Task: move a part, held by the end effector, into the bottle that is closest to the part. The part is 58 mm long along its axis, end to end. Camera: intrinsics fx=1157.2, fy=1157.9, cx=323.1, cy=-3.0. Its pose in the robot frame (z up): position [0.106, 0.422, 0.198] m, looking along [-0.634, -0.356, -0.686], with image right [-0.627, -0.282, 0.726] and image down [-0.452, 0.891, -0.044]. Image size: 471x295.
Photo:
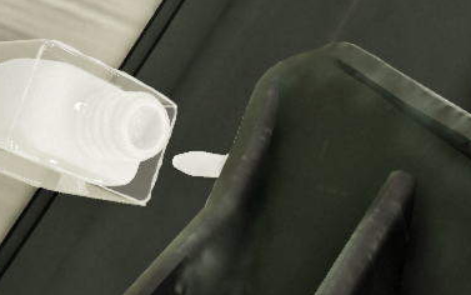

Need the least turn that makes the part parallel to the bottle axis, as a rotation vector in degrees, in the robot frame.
[2, 0, 0]
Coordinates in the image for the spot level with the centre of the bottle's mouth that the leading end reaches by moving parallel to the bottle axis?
[120, 156]
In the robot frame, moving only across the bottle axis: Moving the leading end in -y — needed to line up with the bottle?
Yes
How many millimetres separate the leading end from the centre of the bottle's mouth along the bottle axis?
14.8 mm
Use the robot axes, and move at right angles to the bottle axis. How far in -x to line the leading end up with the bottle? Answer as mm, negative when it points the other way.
3.0
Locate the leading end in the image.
[178, 161]
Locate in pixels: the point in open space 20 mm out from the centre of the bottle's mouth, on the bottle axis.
[227, 132]
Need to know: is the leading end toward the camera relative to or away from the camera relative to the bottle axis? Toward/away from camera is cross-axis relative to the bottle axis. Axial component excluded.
Toward
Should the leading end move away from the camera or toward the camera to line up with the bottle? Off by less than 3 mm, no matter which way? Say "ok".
Away
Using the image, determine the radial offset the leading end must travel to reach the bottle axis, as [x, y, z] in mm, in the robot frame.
[-3.0, -6.2, 0.0]
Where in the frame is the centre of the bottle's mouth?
[146, 127]
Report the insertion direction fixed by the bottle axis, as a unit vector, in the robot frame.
[0.00, 0.00, -1.00]
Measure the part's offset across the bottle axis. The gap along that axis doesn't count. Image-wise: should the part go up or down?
Up
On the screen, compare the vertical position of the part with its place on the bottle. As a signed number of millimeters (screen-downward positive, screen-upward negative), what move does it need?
-4.9 mm
